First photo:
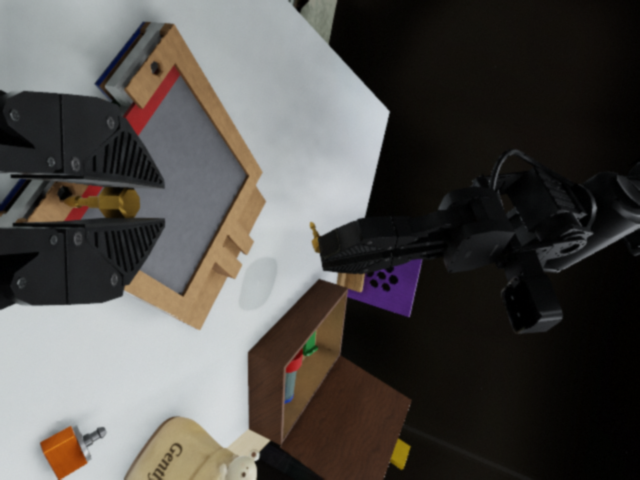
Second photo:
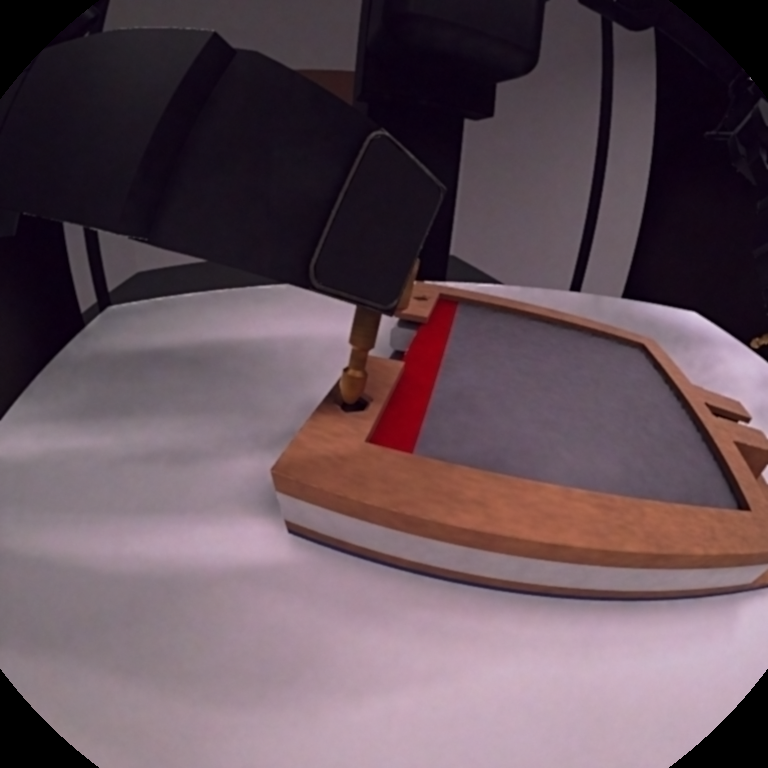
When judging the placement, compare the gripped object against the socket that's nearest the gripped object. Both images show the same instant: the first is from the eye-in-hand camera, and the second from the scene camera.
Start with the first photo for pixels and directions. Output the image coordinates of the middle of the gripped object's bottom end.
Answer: (65, 201)
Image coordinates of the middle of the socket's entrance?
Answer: (66, 193)
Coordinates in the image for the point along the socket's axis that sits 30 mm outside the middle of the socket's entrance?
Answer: (108, 206)
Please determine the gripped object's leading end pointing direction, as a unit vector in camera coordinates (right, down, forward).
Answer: [-0.98, -0.03, 0.17]
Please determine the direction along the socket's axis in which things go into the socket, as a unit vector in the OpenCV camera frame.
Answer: [-0.90, -0.25, 0.36]
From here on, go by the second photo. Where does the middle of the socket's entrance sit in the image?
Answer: (353, 400)
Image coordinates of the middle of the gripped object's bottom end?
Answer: (349, 402)
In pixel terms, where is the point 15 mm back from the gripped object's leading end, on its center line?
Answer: (362, 341)
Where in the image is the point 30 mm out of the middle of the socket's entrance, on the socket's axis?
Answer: (356, 284)
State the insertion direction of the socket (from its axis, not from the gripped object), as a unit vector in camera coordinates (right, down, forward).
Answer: [-0.06, 0.83, 0.56]
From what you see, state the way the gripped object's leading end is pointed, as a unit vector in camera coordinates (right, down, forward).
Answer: [-0.23, 0.92, 0.32]
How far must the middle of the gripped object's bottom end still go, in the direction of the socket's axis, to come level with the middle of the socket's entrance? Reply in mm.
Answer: 2.4 mm
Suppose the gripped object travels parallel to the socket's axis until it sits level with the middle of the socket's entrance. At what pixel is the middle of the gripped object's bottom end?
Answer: (349, 410)
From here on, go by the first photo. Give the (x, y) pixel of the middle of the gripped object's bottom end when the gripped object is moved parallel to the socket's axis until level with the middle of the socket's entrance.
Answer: (62, 200)
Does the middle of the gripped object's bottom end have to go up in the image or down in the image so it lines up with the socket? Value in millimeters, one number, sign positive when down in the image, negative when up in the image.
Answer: -3.8
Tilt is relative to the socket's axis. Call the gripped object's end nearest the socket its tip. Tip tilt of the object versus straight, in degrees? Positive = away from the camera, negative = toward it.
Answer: -10°
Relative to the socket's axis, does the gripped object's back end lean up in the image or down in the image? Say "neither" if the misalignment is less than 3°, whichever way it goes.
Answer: up
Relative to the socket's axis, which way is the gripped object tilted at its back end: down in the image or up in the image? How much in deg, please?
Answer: 14° up
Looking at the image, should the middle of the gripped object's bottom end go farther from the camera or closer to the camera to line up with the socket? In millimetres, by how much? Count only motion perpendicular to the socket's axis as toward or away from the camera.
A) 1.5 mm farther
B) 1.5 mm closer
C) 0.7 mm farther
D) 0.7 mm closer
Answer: C
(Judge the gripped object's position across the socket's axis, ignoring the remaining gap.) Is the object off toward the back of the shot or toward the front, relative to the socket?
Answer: Toward the front
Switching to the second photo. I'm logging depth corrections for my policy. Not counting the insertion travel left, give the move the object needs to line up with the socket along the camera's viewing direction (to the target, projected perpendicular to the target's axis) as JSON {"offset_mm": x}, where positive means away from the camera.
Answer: {"offset_mm": 3.8}
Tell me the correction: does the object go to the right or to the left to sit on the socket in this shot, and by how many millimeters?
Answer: To the right, 1.1 millimeters
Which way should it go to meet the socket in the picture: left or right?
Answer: Right
